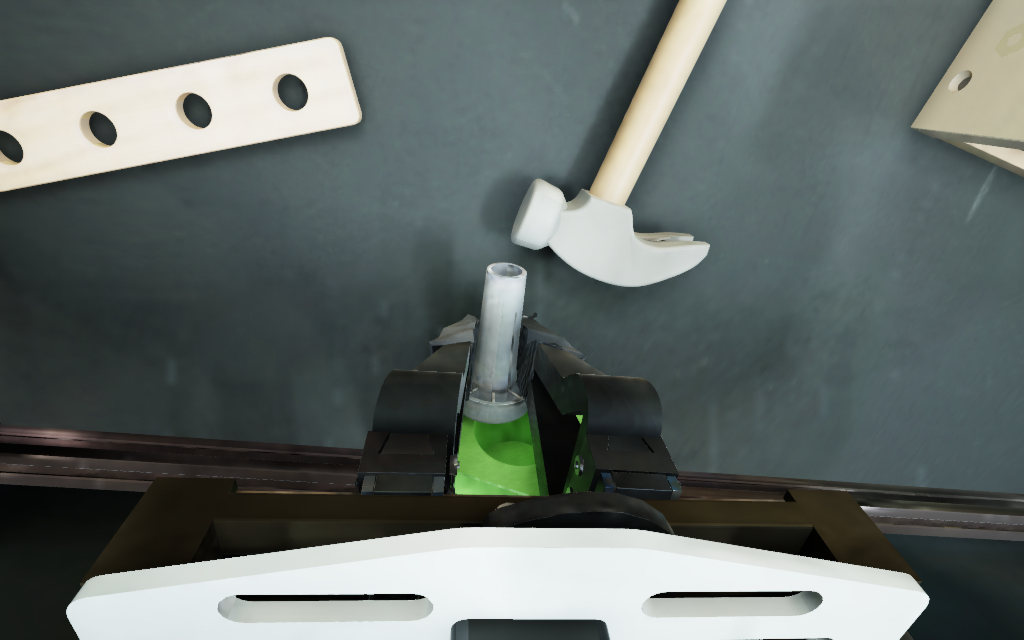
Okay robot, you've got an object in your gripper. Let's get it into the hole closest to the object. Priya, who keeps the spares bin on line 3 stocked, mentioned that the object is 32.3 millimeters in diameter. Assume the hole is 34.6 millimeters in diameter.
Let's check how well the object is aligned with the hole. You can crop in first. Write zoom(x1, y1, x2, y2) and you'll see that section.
zoom(360, 200, 670, 510)
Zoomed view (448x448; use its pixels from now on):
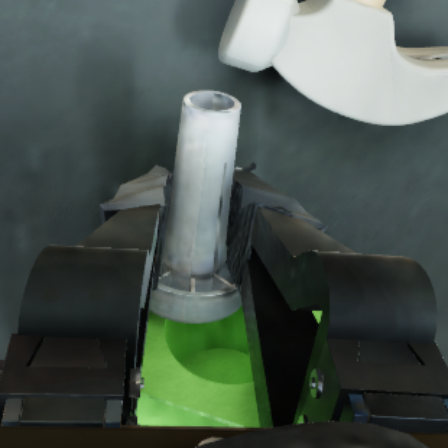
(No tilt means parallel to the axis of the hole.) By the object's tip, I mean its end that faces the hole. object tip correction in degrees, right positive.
3
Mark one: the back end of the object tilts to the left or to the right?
right
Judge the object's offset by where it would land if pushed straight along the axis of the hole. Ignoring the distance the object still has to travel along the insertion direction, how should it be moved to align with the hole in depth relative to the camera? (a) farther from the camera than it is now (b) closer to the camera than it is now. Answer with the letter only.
b
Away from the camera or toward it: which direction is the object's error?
Away from the camera.
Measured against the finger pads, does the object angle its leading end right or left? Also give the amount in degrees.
Right, 1°
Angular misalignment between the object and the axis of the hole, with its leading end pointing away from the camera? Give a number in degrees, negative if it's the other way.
-12
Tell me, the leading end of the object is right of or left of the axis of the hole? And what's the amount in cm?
Left, 1.15 cm
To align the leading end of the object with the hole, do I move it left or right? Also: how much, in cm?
Right, 1.15 cm
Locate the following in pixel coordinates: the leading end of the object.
(189, 287)
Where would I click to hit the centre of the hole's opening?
(229, 327)
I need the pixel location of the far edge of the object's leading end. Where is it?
(192, 254)
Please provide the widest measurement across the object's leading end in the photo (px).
116 px
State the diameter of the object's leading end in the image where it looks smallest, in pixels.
72 px
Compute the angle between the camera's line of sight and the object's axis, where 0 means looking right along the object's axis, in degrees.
52°
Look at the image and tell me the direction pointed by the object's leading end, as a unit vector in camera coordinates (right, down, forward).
[-0.12, 0.87, 0.48]
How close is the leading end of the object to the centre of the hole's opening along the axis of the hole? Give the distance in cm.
0.34 cm
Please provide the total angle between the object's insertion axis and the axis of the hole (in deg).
12°
